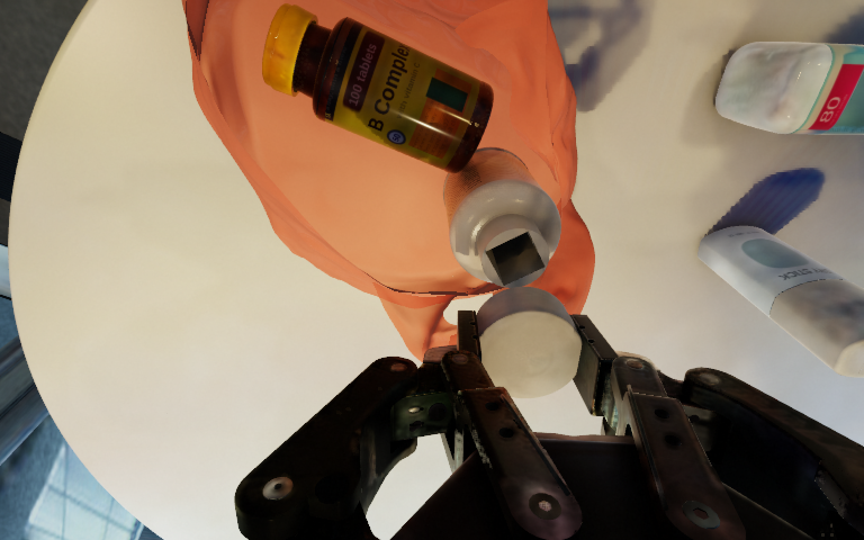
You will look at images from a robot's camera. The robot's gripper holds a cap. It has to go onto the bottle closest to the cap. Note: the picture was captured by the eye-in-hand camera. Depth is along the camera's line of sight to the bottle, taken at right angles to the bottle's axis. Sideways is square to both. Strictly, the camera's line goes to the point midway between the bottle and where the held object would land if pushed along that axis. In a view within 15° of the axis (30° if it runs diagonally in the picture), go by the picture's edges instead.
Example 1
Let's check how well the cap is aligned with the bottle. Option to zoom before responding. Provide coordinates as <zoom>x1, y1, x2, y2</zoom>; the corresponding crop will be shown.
<zoom>370, 180, 610, 420</zoom>
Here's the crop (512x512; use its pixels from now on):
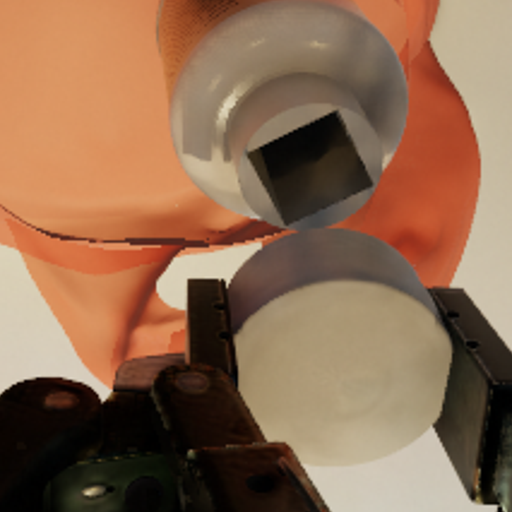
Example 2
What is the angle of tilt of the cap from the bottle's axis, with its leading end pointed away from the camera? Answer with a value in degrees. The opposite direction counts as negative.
7
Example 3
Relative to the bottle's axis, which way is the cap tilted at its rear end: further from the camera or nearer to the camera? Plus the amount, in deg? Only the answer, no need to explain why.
7° nearer
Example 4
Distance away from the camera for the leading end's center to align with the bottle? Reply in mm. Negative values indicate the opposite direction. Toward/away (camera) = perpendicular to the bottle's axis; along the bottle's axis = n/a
-10.6
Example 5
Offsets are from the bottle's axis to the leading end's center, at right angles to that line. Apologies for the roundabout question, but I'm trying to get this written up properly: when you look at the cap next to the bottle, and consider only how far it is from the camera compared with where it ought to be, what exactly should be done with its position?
Move it closer to the camera
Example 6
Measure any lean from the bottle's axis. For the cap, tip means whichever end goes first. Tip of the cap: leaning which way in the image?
Right
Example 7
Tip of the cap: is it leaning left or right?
Right.
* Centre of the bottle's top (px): (310, 170)
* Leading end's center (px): (322, 317)
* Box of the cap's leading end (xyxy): [221, 228, 425, 397]
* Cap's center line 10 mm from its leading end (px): (329, 348)
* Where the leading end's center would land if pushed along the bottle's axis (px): (288, 221)
